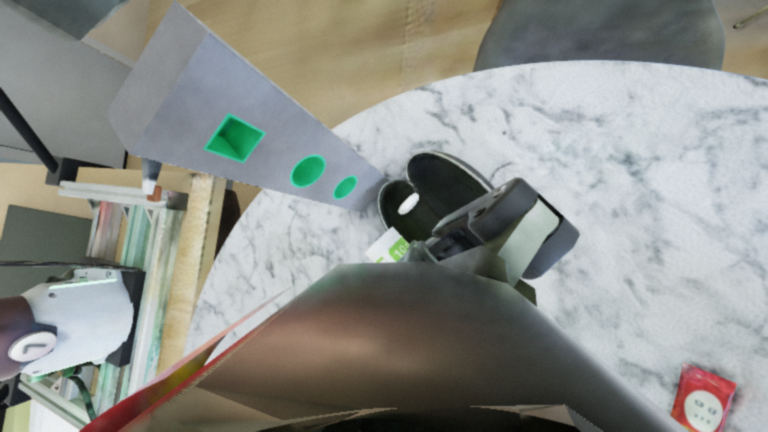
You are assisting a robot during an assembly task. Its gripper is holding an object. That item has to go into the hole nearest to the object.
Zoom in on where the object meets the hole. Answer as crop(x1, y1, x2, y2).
crop(260, 150, 420, 310)
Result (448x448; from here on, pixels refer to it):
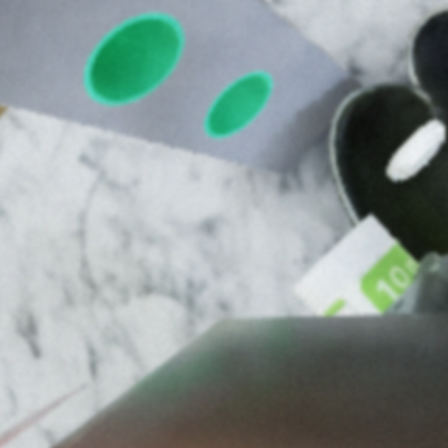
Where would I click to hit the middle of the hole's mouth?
(136, 61)
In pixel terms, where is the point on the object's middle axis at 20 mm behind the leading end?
(384, 306)
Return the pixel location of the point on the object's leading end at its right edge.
(370, 214)
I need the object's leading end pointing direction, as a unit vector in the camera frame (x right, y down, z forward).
[-0.69, -0.72, 0.08]
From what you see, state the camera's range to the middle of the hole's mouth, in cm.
20.5 cm
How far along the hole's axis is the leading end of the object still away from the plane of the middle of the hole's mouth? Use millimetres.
82.8 mm
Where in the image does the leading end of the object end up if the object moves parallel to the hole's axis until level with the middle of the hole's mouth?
(147, 57)
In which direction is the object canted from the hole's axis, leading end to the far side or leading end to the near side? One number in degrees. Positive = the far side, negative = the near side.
-12
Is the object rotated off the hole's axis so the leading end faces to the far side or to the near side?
Near side
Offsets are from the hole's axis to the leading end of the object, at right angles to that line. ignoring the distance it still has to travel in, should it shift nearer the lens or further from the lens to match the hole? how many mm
nearer the lens, 2.3 mm
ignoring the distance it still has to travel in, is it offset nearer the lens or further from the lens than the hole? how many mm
further from the lens, 2.3 mm
